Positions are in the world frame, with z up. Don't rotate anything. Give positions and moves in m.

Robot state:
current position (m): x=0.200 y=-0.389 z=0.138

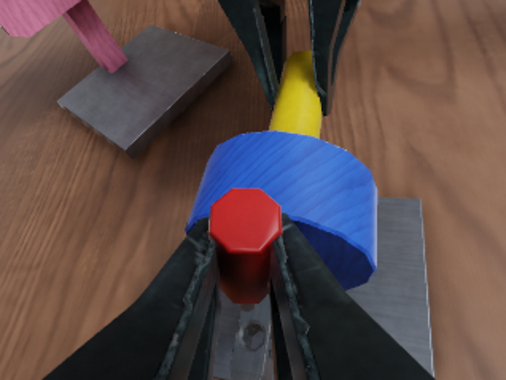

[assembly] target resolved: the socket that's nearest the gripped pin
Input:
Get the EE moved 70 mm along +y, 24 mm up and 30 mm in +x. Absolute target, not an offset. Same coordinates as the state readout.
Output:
x=0.230 y=-0.319 z=0.162
